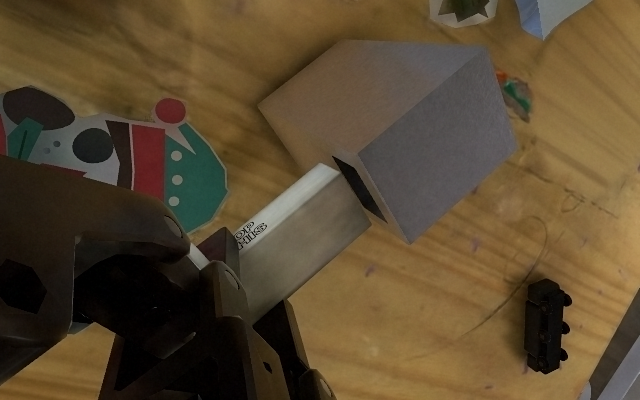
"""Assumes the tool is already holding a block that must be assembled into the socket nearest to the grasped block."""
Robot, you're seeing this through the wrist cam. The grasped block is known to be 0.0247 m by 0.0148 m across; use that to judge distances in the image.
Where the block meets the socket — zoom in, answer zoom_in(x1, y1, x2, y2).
zoom_in(210, 80, 430, 300)
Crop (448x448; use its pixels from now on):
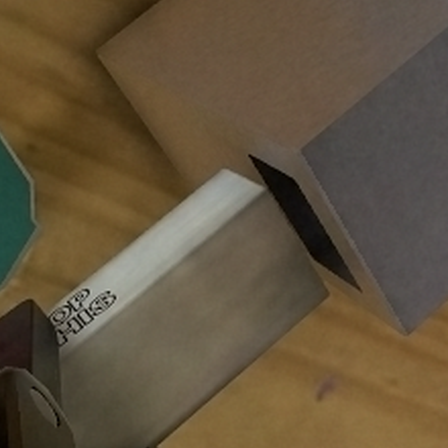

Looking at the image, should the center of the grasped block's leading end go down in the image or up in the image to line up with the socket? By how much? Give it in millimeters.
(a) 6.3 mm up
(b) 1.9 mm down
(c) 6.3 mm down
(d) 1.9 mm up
b

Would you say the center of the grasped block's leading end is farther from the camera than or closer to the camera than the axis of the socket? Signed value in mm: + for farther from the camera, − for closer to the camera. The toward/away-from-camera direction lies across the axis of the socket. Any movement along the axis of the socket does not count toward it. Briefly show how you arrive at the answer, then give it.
Leading end at (278, 230), socket at (304, 223)
Gap along the axis ≈ 3.1 mm
Pushed straight in, it lands at (291, 219)
Its miss has a component of 7.6 px farther from the camera
Scale that way ≈ 1.31 px/mm
Offset = 7.6 / 1.31 = 5.8 mm
Answer: 5.8

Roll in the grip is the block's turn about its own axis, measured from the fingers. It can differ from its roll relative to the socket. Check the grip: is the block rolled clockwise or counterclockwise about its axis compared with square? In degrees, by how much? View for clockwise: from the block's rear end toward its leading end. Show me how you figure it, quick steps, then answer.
Across its leading end, its midline runs from (244, 175) to (309, 281)
Square in the fingers, that would run from (238, 173) to (316, 284)
So it's rolled about 11° clockwise
Answer: Clockwise, 11°

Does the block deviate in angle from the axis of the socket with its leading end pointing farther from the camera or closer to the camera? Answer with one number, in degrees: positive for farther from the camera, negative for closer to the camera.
2

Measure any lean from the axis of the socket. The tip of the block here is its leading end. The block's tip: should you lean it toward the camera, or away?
toward

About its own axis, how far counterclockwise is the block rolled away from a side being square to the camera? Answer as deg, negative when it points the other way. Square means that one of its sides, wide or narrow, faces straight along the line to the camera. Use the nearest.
-33
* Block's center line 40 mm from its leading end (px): (93, 385)
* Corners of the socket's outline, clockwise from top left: (246, 152), (294, 178), (363, 293), (313, 259)
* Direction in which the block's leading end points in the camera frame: [0.76, -0.63, 0.18]
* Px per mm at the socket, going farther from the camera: 1.4
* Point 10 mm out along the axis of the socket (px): (258, 262)
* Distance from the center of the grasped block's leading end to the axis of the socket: 6.1 mm
